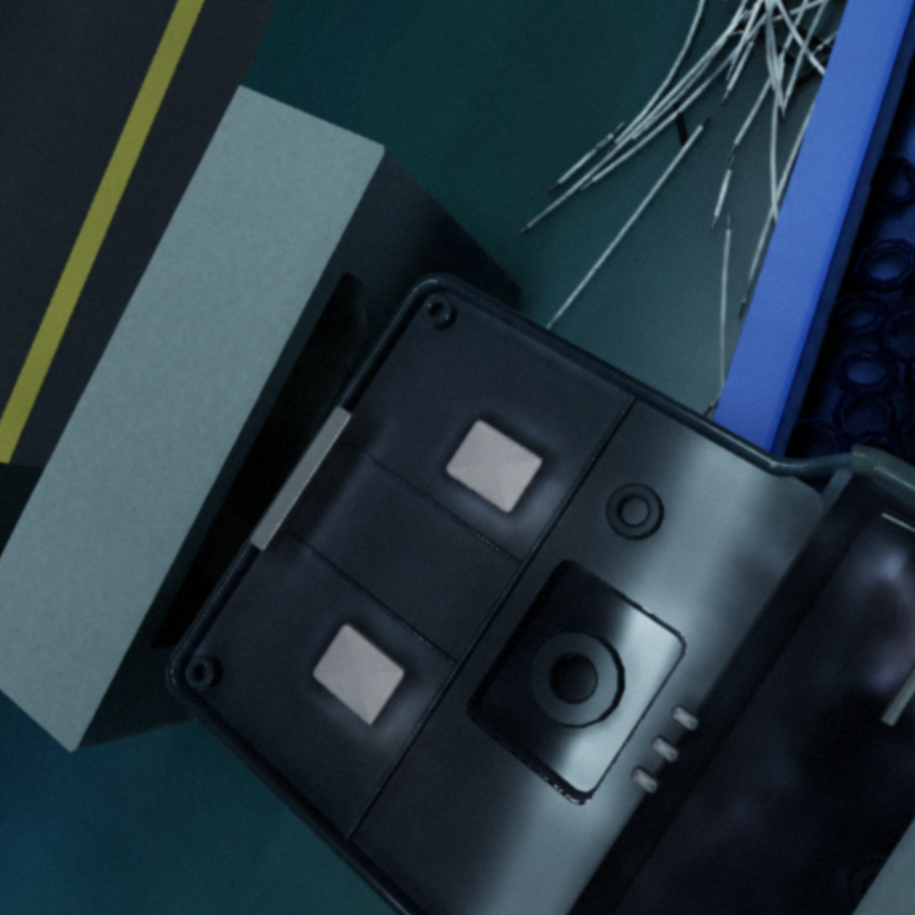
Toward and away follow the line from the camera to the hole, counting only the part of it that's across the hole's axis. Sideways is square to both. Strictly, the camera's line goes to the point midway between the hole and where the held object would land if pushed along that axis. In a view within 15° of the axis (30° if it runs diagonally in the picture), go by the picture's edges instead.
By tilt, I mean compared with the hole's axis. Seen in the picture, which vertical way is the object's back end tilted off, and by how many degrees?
Down, 4°
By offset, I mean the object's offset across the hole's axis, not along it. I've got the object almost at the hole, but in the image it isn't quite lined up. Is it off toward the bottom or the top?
top
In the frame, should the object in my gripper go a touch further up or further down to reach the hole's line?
down
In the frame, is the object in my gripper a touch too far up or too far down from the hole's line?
up
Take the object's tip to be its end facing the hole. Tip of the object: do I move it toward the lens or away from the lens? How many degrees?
Toward the lens, 2°
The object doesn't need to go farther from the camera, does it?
Yes, it does.
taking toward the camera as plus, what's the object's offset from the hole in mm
+19.6 mm
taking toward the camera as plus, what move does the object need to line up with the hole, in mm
-19.6 mm
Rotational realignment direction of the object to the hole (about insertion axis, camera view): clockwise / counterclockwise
counterclockwise
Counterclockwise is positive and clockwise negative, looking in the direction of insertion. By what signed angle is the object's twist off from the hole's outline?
-4°
